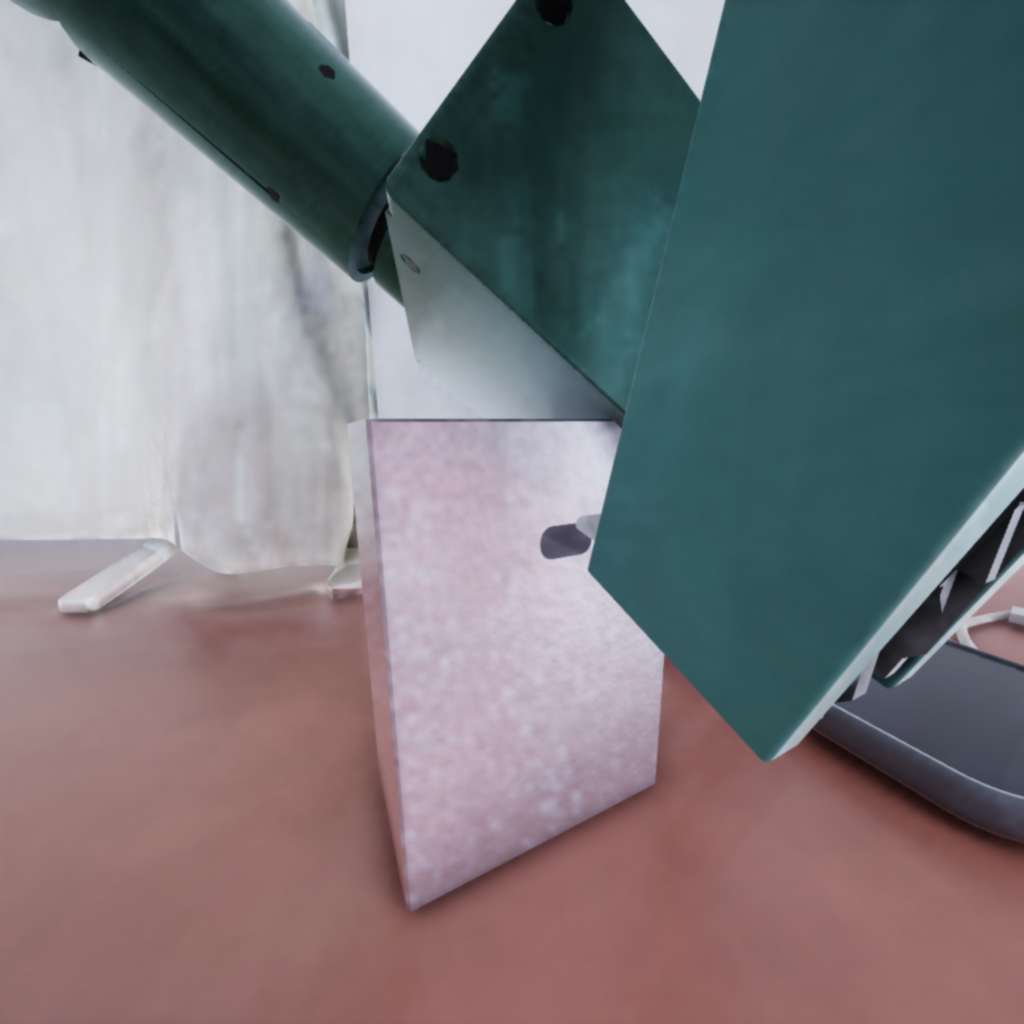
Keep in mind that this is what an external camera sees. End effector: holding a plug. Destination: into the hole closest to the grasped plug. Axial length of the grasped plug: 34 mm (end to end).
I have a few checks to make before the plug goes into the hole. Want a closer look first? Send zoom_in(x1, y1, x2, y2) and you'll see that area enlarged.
zoom_in(490, 430, 670, 610)
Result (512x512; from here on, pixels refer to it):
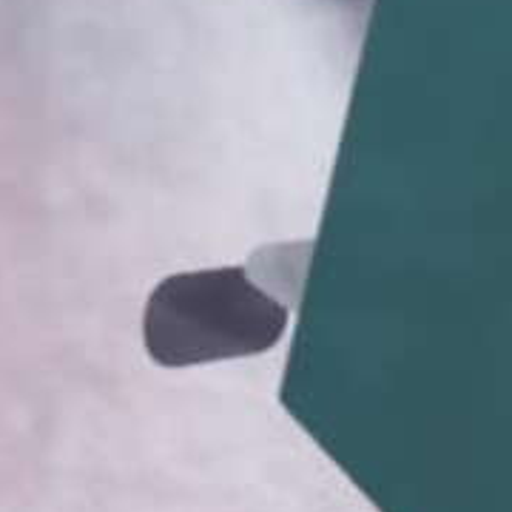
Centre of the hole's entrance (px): (218, 314)
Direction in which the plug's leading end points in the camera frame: [-0.43, -0.38, 0.82]
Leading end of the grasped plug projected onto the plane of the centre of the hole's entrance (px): (199, 224)
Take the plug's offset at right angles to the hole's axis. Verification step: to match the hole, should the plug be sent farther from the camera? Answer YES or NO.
YES
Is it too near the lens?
Yes
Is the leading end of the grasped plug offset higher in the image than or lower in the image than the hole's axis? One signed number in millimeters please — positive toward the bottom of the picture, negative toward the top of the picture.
-5.2
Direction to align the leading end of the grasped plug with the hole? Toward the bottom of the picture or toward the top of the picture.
Down
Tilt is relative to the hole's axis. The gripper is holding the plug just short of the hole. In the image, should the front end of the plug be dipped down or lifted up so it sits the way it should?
down
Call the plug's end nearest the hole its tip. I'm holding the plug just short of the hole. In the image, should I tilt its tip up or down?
Down
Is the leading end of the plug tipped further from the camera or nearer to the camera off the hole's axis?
Nearer
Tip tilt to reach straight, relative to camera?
5° away from the camera.
